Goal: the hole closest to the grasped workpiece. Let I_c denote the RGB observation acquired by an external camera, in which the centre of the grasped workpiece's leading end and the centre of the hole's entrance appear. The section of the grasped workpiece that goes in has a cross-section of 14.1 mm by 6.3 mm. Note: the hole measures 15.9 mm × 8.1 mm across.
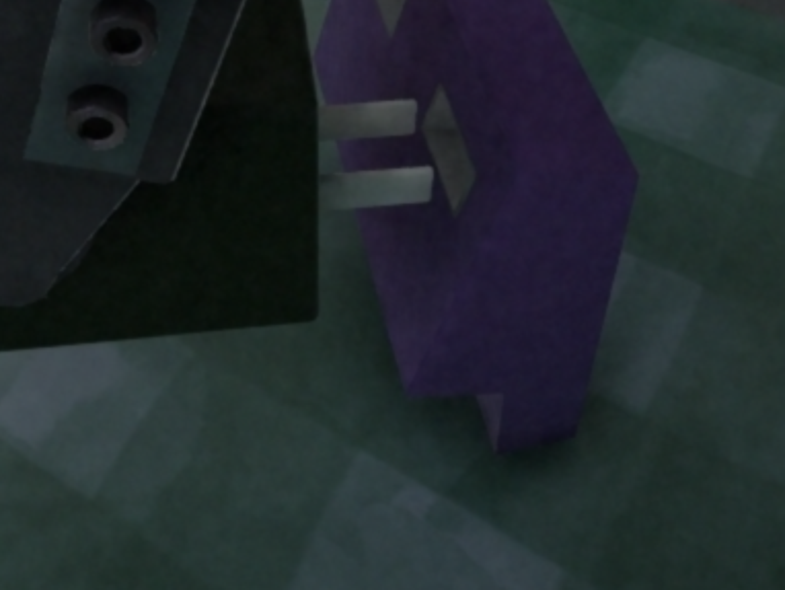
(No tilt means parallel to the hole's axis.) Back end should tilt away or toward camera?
toward
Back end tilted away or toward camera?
away
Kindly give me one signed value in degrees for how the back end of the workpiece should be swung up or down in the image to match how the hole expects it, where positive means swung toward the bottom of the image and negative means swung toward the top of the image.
-6°
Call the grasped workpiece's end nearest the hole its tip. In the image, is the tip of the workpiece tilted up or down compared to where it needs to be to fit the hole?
up
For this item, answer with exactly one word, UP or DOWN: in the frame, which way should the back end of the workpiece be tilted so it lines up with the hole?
UP
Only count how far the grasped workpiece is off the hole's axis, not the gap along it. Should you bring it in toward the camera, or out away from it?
Out away from it
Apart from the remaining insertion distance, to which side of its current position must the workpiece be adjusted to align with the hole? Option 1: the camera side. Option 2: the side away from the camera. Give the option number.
2
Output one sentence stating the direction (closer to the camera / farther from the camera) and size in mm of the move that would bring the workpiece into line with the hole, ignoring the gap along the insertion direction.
Move it 2 mm farther from the camera.
